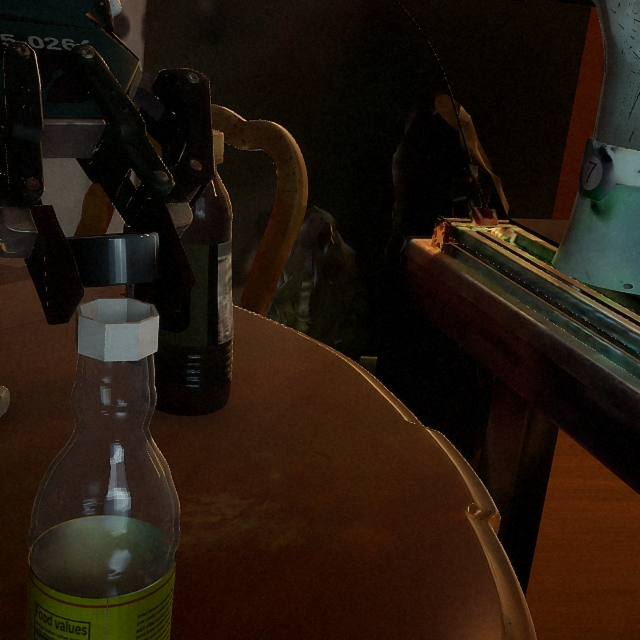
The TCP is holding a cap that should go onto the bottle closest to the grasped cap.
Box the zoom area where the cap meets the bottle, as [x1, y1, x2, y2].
[10, 170, 170, 330]
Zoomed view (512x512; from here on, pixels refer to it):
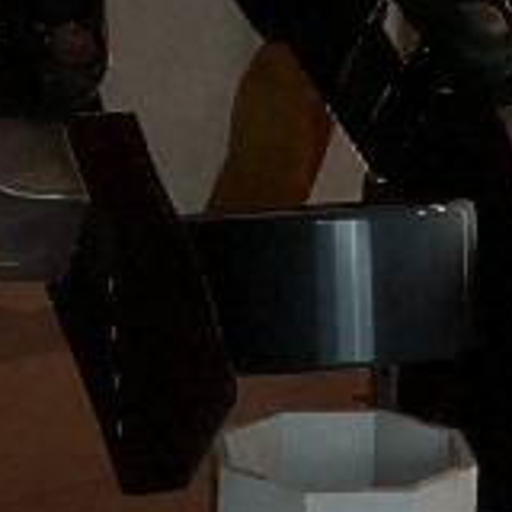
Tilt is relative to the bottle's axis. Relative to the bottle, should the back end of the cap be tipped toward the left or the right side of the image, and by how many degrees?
Toward the right side, 7.1 degrees
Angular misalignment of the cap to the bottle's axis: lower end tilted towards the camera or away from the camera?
towards
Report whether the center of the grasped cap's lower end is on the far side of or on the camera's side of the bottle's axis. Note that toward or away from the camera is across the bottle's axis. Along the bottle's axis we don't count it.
far side
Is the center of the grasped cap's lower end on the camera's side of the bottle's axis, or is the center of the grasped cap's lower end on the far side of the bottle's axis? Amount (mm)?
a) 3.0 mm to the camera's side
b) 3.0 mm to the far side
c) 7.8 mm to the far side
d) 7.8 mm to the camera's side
c
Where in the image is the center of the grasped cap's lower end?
(326, 360)
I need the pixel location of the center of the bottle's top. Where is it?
(345, 448)
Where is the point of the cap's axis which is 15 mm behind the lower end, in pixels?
(315, 227)
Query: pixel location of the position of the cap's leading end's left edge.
(165, 373)
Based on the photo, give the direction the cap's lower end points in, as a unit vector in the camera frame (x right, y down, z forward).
[0.06, 0.99, 0.12]
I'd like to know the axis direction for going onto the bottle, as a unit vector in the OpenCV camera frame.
[-0.11, 0.94, 0.32]
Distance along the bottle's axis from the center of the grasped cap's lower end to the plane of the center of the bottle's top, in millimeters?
7.6 mm
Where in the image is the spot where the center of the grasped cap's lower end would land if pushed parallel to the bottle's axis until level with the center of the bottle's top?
(324, 424)
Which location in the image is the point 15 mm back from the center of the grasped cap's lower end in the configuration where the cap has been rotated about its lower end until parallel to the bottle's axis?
(331, 231)
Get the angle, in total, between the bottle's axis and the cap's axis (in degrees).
15.1°
